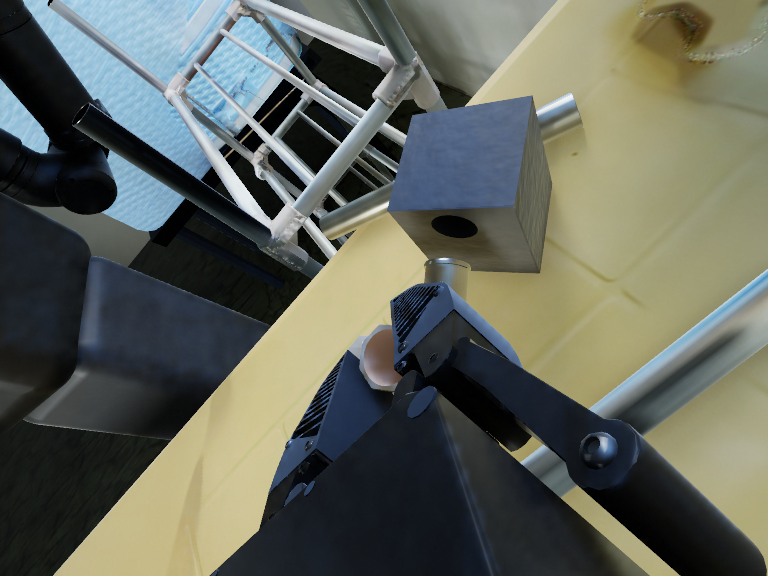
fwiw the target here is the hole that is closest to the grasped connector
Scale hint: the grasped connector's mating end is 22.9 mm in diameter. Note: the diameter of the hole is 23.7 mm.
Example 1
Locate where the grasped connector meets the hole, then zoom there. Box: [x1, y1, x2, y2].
[390, 190, 510, 310]
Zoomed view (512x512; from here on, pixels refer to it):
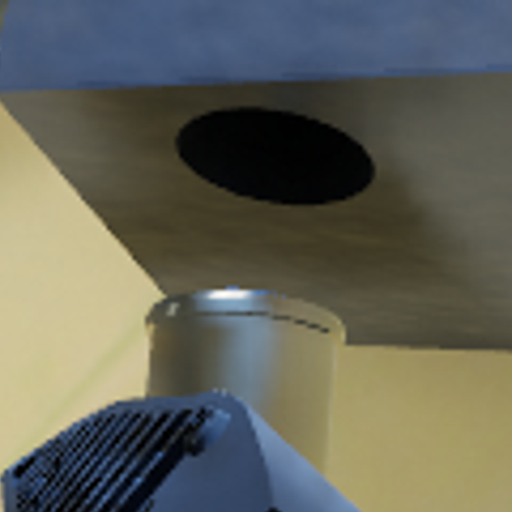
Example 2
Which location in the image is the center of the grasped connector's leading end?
(246, 298)
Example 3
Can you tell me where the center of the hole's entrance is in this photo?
(274, 159)
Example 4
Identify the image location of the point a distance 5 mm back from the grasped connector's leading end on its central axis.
(243, 339)
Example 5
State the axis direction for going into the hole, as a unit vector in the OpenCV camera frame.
[0.24, -0.93, 0.30]
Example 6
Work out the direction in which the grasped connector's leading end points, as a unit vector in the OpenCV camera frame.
[0.11, -0.97, 0.21]
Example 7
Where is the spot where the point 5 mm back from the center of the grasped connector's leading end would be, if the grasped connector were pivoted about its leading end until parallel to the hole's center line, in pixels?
(238, 337)
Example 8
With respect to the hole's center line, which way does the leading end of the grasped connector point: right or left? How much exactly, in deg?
Left, 7°
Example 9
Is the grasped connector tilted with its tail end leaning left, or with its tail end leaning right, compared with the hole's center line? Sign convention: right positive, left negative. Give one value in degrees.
7
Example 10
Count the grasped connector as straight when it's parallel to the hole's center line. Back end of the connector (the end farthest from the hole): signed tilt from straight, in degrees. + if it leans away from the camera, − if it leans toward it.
6°
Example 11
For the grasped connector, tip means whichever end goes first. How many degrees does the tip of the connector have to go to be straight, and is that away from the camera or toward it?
6°, away from the camera
